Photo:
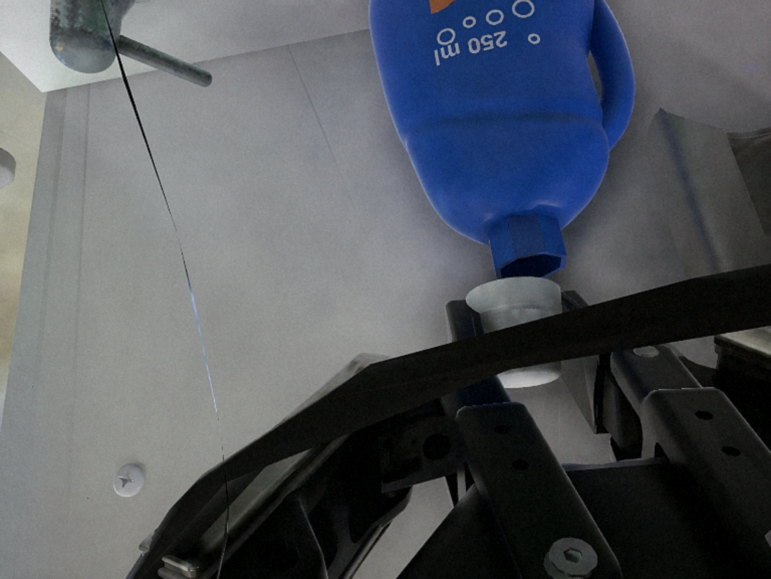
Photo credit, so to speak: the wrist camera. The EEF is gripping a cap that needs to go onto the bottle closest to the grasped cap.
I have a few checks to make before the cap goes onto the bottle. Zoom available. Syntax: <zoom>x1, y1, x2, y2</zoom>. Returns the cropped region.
<zoom>400, 190, 630, 420</zoom>
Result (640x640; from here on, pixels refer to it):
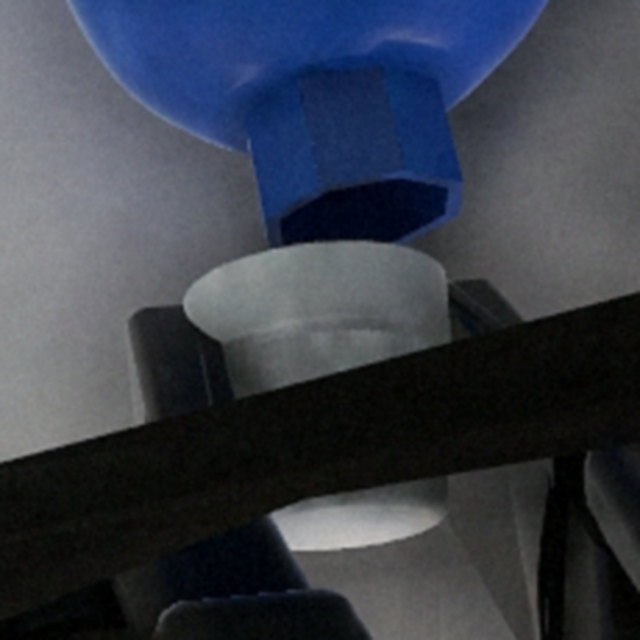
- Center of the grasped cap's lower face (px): [312, 288]
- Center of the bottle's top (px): [362, 217]
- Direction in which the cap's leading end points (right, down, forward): [-0.06, -0.93, 0.37]
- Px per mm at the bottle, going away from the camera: 3.9
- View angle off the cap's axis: 70°
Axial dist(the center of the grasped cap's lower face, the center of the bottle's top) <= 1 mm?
No
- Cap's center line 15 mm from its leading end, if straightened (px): [342, 436]
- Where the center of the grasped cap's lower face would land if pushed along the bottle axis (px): [301, 235]
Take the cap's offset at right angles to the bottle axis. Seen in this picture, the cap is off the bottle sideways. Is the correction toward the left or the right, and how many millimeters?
Toward the right, 6.1 mm
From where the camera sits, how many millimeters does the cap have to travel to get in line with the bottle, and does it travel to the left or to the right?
6.1 mm, to the right
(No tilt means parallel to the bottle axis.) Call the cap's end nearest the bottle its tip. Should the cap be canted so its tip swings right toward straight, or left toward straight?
Left
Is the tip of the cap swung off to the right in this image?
Yes.
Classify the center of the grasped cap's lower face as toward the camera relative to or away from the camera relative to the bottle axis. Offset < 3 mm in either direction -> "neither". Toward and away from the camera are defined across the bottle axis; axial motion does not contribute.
neither
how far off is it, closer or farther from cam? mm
farther, 1.4 mm
